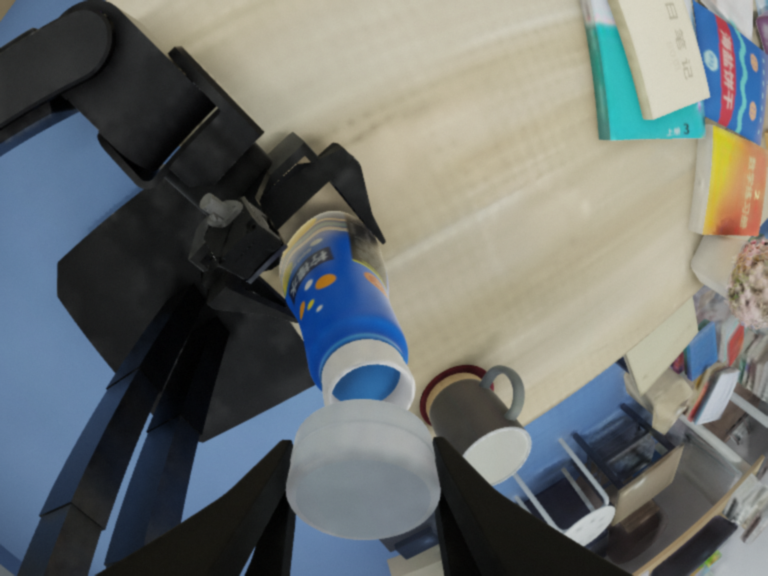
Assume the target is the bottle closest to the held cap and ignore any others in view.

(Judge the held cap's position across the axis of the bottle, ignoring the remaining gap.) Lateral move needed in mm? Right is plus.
7.3 mm
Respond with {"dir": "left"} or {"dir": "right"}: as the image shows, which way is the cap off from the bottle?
{"dir": "left"}
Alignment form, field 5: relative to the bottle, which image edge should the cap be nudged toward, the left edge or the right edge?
Right edge
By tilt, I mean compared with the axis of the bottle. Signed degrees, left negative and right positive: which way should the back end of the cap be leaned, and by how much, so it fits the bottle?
+10°
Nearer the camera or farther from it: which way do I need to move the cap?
Farther from it.
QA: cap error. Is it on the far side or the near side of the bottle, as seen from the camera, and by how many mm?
Near side, 6.6 mm
